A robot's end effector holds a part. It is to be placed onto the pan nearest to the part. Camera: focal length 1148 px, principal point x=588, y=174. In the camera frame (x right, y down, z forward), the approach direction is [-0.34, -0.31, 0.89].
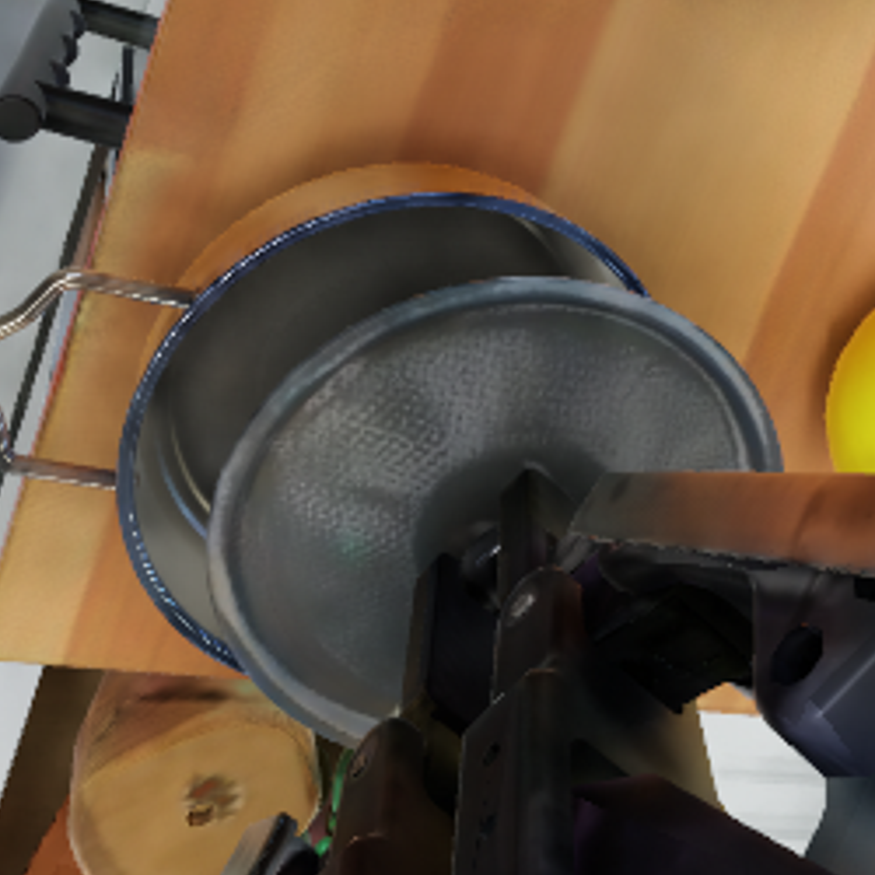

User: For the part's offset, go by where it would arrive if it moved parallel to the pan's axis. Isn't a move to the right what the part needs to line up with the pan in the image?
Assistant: No

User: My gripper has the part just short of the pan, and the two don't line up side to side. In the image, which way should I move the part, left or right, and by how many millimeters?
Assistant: Left, 8.5 mm

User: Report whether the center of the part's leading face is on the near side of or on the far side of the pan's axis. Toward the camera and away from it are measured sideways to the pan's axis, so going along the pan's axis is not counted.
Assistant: Far side

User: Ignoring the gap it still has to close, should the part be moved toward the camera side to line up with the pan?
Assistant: Yes

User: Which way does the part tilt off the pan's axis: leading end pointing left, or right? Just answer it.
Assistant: Right

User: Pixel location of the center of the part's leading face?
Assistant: x=508, y=533

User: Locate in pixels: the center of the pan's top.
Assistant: x=422, y=461

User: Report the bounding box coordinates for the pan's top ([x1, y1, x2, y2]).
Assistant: [113, 192, 680, 700]

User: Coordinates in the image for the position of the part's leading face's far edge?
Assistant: x=591, y=729

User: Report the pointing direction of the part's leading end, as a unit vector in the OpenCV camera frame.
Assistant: [-0.21, -0.34, 0.92]

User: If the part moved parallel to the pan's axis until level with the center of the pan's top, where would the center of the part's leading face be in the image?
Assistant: x=490, y=496
